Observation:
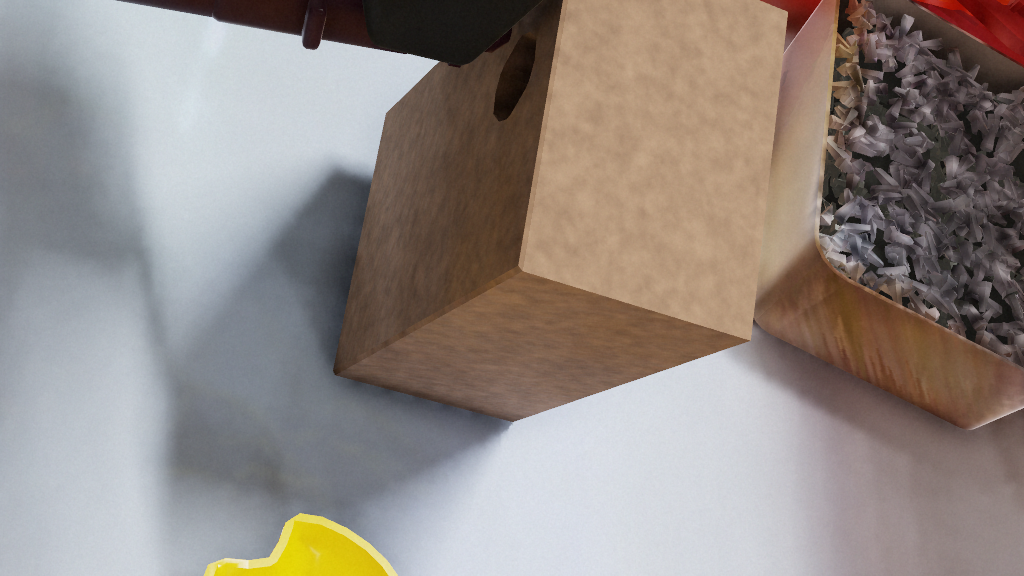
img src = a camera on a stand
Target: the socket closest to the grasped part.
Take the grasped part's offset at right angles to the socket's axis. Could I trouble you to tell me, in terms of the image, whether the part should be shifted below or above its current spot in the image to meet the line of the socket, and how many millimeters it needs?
Below, 5 mm
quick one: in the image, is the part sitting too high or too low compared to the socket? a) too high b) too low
a
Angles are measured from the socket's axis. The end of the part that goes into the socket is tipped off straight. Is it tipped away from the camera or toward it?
toward
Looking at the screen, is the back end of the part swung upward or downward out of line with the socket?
downward
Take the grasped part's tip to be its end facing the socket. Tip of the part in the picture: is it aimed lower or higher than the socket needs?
higher
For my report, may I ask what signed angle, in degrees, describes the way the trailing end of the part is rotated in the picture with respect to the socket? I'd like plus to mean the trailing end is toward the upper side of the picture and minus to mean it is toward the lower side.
-9°
